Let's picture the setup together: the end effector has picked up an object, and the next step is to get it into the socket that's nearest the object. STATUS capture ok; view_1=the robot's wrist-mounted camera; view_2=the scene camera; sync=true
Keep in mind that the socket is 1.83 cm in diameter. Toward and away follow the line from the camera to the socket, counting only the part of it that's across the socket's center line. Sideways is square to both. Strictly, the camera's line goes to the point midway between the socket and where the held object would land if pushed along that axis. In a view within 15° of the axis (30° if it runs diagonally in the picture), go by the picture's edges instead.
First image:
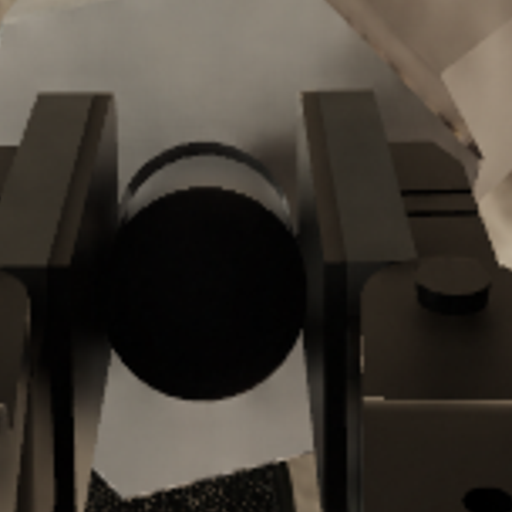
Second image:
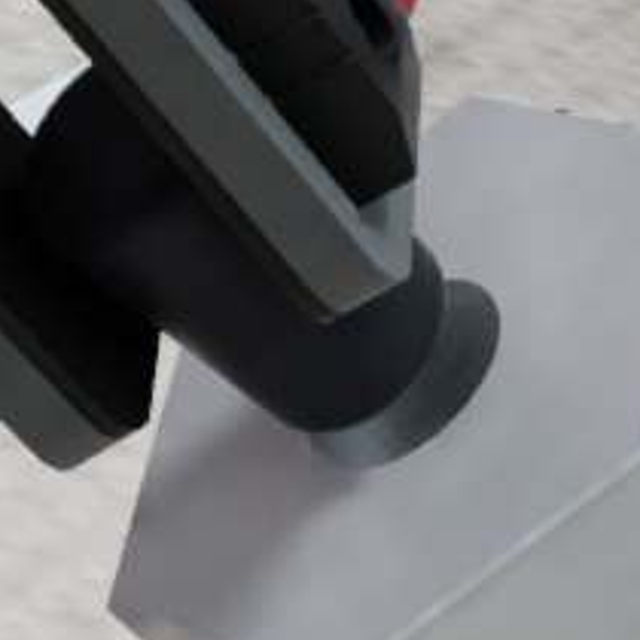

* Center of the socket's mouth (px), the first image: [203, 228]
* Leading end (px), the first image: [205, 242]
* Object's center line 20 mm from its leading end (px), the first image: [204, 274]
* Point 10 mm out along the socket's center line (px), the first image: [201, 260]
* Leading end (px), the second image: [362, 340]
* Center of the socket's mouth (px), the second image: [402, 374]
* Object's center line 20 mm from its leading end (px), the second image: [203, 214]
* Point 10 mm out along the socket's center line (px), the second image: [326, 296]
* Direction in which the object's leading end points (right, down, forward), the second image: [0.59, 0.46, 0.67]
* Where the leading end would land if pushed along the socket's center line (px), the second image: [398, 377]
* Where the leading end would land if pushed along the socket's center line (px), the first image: [206, 227]
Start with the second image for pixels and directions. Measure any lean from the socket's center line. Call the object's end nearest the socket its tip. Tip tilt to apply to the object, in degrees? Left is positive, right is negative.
+5°
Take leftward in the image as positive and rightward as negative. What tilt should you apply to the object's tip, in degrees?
5°
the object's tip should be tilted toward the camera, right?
yes
